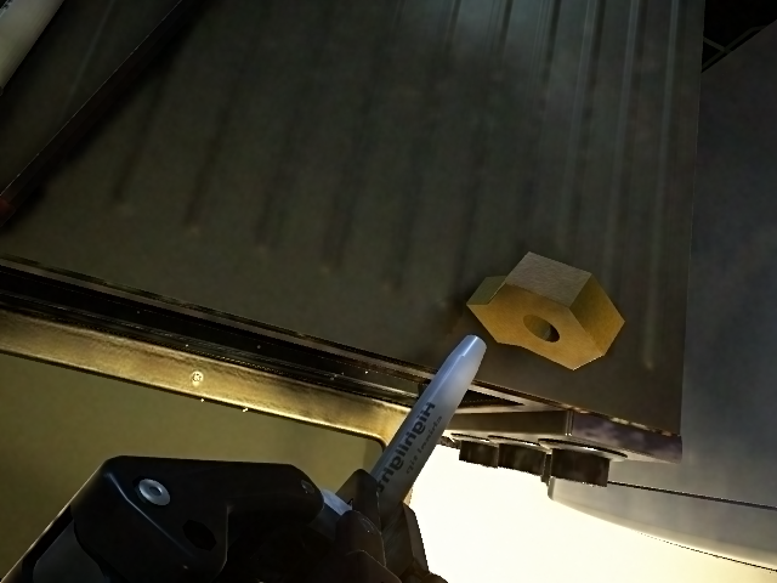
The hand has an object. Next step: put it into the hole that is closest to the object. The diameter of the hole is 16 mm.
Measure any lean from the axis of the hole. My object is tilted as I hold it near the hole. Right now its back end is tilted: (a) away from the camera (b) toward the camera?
b

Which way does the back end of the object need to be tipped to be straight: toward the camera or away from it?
The back end needs to be tipped away from the camera.

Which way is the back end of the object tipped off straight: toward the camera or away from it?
The back end is tipped toward the camera.

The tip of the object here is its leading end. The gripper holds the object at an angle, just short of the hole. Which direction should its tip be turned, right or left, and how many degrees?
Right, 4 degrees

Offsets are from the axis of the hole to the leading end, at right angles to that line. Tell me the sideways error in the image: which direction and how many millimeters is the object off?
Left, 17.3 mm

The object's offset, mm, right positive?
-17.3 mm

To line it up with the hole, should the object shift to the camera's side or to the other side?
the camera's side
